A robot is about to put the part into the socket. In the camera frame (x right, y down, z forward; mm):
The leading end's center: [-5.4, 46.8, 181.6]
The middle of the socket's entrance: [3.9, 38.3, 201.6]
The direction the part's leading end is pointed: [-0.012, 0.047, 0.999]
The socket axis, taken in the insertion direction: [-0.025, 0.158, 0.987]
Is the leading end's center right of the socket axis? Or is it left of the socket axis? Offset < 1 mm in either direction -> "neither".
Left

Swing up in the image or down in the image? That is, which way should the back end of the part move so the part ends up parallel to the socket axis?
Up

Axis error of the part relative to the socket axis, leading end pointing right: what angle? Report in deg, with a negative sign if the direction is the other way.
1

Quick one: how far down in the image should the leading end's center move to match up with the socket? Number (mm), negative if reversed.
-11.6
